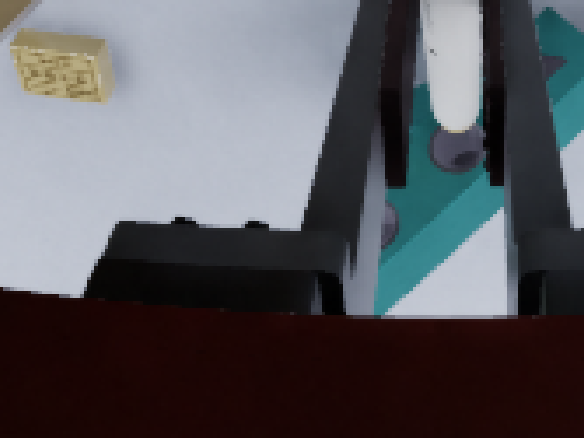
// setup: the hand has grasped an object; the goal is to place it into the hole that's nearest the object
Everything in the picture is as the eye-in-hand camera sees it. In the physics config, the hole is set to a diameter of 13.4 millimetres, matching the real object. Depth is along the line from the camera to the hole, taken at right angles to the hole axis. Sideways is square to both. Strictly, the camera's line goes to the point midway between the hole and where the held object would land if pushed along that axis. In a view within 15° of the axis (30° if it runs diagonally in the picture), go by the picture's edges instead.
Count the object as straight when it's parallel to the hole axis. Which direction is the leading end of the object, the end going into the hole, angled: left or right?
left
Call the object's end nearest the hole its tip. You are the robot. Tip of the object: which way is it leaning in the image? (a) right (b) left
b
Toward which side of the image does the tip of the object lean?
Left
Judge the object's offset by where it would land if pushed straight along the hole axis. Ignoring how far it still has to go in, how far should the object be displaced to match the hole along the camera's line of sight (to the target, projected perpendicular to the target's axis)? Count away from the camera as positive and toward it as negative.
-2.4 mm
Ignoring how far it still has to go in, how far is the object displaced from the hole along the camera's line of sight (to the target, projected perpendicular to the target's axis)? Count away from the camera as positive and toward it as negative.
+2.4 mm
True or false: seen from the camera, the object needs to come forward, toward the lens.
True
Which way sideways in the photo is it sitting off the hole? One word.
right
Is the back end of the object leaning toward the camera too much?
Yes
